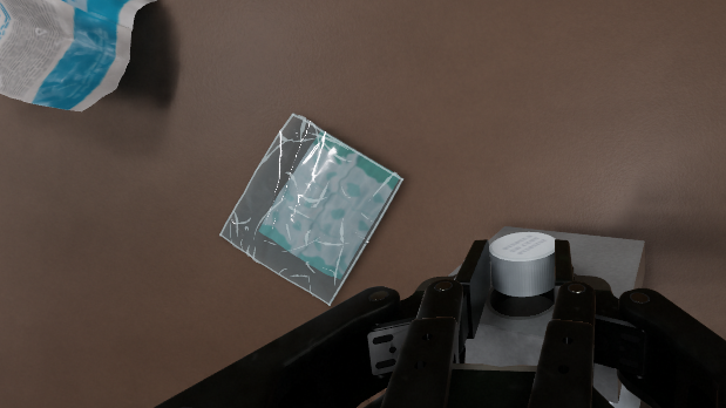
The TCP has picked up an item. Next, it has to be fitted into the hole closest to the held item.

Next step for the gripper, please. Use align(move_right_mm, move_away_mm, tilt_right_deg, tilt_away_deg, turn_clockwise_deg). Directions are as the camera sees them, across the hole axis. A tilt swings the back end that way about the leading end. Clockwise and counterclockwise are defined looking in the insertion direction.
align(-1.5, 3.1, -1, -2, 0)
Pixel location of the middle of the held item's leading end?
[526, 278]
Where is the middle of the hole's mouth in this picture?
[523, 295]
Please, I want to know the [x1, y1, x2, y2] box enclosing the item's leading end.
[491, 262, 560, 296]
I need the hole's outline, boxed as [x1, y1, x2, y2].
[489, 277, 557, 317]
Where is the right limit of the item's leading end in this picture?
[559, 275]
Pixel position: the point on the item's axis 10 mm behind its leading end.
[524, 256]
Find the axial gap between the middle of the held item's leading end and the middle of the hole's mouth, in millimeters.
10.1
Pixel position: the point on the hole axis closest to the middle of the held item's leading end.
[522, 274]
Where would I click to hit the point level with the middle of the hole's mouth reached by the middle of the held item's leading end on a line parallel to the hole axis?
[527, 298]
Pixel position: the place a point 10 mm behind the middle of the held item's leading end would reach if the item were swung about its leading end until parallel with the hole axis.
[524, 257]
